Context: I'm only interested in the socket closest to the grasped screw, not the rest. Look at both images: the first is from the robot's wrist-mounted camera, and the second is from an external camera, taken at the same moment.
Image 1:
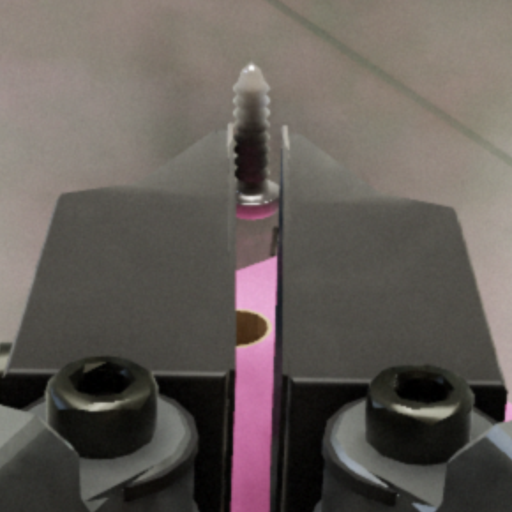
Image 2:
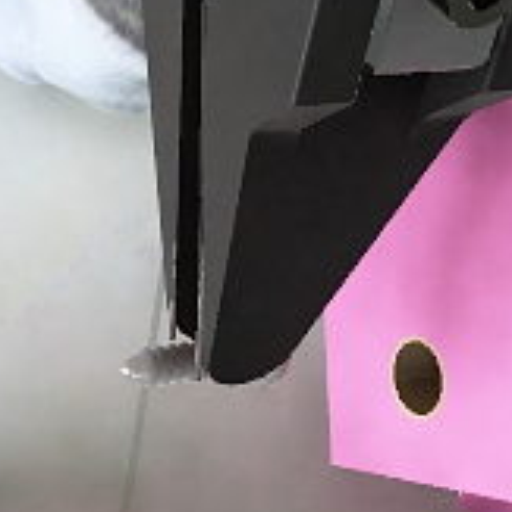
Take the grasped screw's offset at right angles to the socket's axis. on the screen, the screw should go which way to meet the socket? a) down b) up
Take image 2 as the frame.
a
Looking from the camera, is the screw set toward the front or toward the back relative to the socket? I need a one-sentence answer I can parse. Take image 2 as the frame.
It is set toward the front.
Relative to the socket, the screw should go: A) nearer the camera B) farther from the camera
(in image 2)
B
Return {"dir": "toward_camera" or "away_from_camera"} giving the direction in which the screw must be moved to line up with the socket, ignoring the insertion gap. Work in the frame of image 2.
{"dir": "away_from_camera"}
